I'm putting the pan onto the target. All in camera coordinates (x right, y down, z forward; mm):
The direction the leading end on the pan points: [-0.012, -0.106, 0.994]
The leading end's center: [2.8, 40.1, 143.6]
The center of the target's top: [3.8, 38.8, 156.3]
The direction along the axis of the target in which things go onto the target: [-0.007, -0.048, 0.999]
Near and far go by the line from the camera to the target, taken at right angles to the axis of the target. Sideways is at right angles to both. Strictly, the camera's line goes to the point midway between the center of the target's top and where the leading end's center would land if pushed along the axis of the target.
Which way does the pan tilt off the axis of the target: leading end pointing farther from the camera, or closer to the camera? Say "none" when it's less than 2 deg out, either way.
closer

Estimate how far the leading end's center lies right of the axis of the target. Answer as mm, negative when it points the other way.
-1.1

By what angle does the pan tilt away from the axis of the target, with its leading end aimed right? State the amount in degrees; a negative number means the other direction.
0
